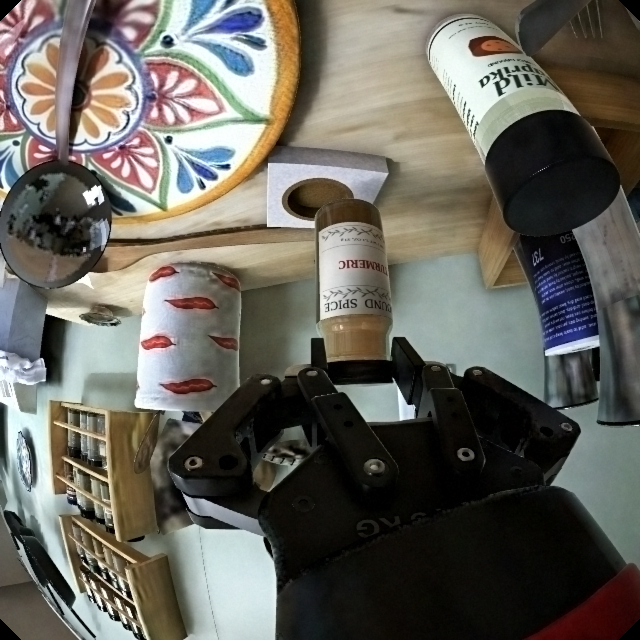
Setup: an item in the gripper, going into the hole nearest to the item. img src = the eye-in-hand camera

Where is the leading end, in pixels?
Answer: [347, 216]

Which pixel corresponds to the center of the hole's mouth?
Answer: [317, 201]

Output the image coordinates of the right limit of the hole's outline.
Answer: [348, 199]

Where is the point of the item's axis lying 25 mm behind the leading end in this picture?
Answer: [350, 248]

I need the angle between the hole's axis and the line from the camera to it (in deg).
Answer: 52

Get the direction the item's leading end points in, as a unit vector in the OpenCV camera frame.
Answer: [-0.02, -0.97, 0.26]

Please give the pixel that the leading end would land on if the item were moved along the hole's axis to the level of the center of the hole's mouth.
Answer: [344, 186]

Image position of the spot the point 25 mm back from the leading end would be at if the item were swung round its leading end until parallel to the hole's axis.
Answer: [350, 248]

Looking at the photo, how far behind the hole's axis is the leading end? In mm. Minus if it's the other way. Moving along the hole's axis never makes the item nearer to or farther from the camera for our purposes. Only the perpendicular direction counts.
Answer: -15.9

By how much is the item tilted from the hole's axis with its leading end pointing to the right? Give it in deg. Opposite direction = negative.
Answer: 1

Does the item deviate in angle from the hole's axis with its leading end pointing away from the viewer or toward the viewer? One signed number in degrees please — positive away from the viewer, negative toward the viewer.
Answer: 0
